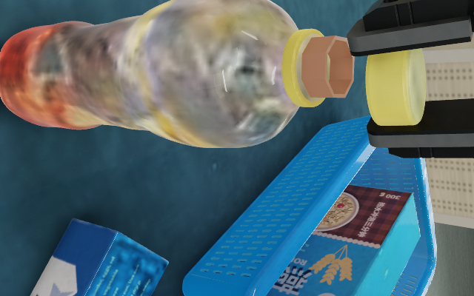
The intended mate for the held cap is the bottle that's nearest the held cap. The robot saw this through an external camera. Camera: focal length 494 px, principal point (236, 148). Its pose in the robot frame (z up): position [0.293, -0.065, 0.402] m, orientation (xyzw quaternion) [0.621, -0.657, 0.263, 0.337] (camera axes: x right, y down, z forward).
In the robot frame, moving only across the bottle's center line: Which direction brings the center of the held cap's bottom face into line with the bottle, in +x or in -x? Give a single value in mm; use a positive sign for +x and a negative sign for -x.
6.3

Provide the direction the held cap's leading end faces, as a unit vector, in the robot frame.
[-0.06, 0.14, -0.99]

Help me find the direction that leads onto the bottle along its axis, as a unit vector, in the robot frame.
[0.00, 0.00, -1.00]

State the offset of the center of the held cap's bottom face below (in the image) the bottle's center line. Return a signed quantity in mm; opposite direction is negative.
6.3

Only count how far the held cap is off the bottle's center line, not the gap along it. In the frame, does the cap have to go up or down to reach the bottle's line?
It has to go up in the frame.

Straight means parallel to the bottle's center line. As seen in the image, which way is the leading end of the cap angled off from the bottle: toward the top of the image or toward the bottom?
bottom

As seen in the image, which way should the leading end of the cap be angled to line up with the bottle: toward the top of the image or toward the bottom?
top

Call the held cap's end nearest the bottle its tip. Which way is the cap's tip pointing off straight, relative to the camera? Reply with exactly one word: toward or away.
toward

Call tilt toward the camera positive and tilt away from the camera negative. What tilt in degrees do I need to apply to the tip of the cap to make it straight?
-8°
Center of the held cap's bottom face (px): (377, 84)
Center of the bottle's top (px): (340, 67)
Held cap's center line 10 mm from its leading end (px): (406, 82)
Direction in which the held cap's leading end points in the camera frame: [-0.85, 0.00, 0.53]
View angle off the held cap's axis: 74 degrees
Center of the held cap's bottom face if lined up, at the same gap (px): (379, 66)
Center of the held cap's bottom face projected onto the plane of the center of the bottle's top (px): (337, 84)
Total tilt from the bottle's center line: 8 degrees
